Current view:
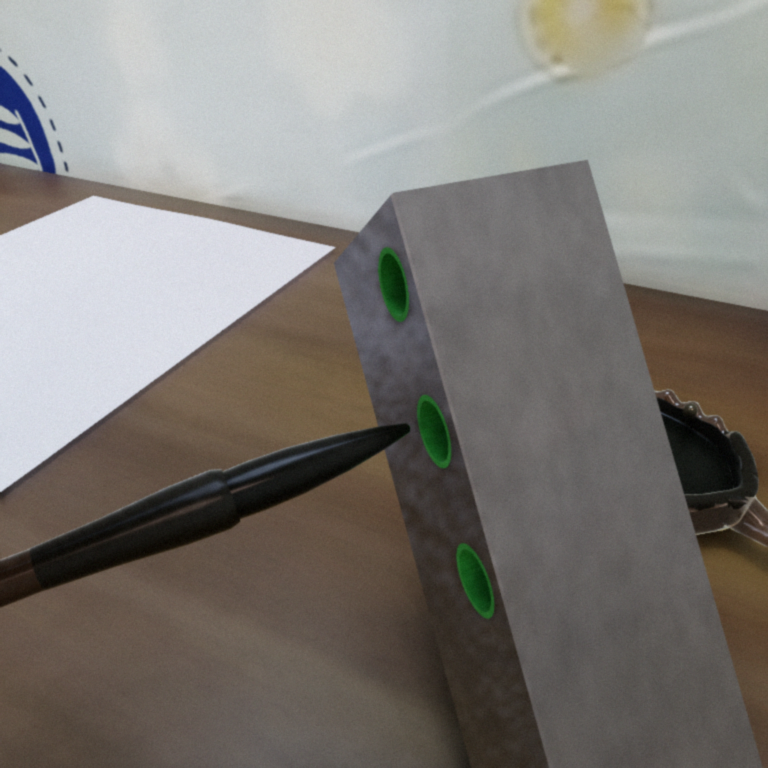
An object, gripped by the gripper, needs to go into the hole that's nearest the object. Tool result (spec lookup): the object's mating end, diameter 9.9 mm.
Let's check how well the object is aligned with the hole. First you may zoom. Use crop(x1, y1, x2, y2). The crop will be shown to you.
crop(220, 320, 480, 580)
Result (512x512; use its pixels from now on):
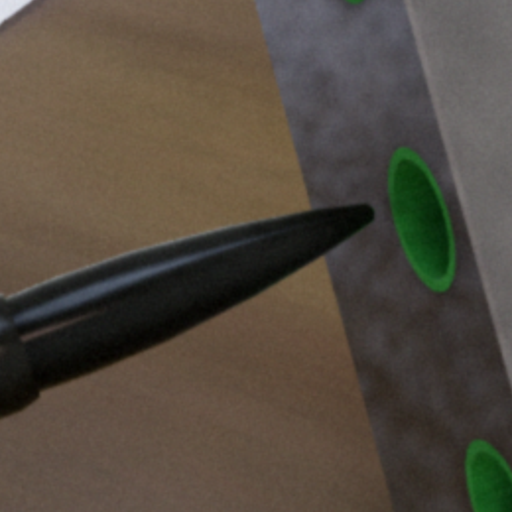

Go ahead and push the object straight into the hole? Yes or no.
No. Tilt the object's rear end 4.8° up in the image and 2.8° closer to the camera, pivoting on its leading end. Shift the object 0.002 m down in the image and 0.005 m closer to the camera. Then guide it straight in.
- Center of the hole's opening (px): [420, 219]
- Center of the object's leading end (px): [374, 210]
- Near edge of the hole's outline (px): [443, 213]
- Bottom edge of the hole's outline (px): [438, 280]
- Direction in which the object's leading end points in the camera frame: [0.90, -0.33, 0.28]
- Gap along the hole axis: 0.003 m
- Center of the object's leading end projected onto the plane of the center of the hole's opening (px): [398, 203]
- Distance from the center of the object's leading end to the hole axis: 0.005 m
